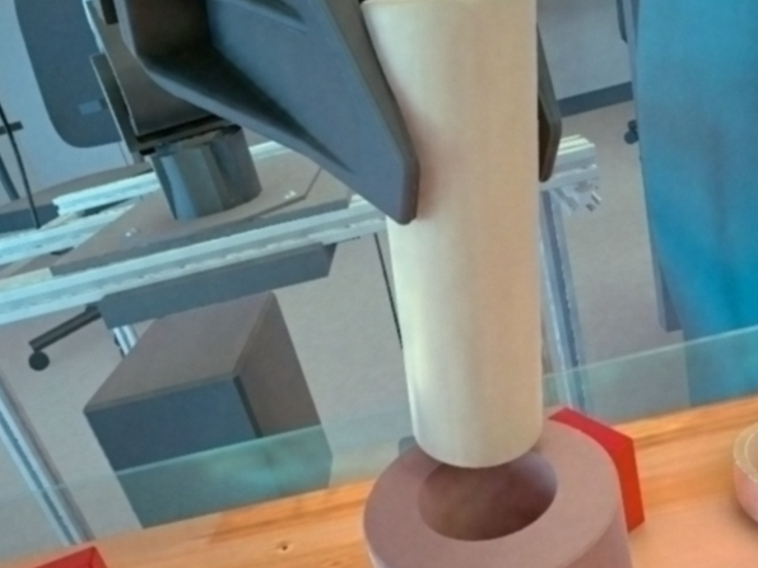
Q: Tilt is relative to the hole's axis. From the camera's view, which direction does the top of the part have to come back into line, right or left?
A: Left
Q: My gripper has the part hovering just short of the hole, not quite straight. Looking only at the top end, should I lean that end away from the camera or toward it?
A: Away from the camera.
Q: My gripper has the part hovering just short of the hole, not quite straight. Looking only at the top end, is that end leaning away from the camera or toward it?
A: Toward the camera.
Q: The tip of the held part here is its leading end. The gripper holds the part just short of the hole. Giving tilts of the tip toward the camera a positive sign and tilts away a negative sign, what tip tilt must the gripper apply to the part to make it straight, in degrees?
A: +5°
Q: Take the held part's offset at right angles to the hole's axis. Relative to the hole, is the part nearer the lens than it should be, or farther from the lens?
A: Farther
